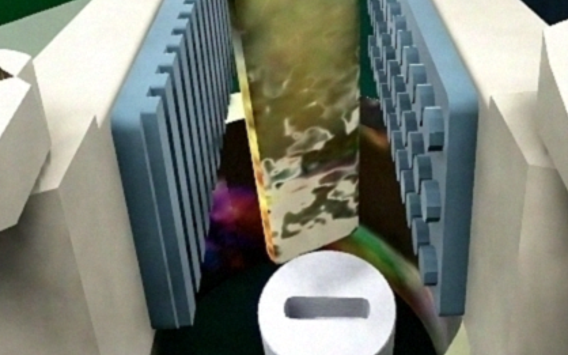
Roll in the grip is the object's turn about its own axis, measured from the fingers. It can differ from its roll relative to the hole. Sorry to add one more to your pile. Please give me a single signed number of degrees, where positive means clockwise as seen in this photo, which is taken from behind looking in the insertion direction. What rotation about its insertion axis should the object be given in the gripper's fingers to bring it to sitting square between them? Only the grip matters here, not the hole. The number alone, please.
23
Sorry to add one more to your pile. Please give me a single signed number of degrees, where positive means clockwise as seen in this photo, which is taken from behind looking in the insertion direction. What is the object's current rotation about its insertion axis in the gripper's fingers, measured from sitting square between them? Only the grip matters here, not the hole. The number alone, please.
-23
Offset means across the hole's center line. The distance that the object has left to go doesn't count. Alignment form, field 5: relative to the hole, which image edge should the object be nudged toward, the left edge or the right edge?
Right edge
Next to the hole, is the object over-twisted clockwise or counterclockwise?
counterclockwise
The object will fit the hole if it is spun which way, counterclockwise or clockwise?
clockwise
